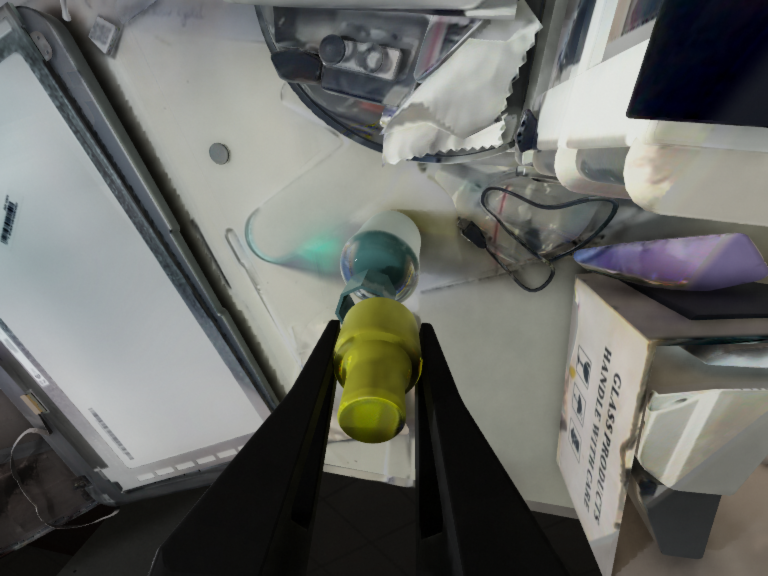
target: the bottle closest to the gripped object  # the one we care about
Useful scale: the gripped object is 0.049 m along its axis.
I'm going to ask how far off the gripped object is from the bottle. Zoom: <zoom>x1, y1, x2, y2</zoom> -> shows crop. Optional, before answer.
<zoom>280, 210, 530, 460</zoom>
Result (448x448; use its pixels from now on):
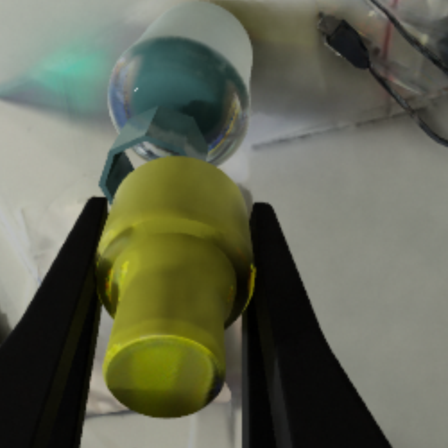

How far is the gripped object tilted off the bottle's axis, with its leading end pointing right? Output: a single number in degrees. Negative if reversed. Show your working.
Leading end at (179, 218)
30 mm back along its center line: (170, 302)
If it were straight, that would be at (157, 303)
The difference has a component of 12.3 px right
At about 6.09 px/mm, that's 12.3 / 6.09 = 2.0 mm
Its tail end leans asin(2.0 / 30) = 4° that way, so its leading end points left
=> -4

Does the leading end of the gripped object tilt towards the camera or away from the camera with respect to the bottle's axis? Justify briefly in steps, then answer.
Leading end at (179, 218)
30 mm back along its center line: (170, 302)
If it were straight, that would be at (157, 303)
The difference has a component of 4.9 px towards the camera
At about 5.11 px/mm, that's 4.9 / 5.11 = 1.0 mm
Its tail end leans asin(1.0 / 30) = 2° that way, so its leading end points away from the camera
=> Away
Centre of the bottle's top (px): (149, 183)
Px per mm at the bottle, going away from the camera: 4.0
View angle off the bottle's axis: 26°
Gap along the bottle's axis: 13.9 mm
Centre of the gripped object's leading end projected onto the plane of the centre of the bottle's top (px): (186, 190)
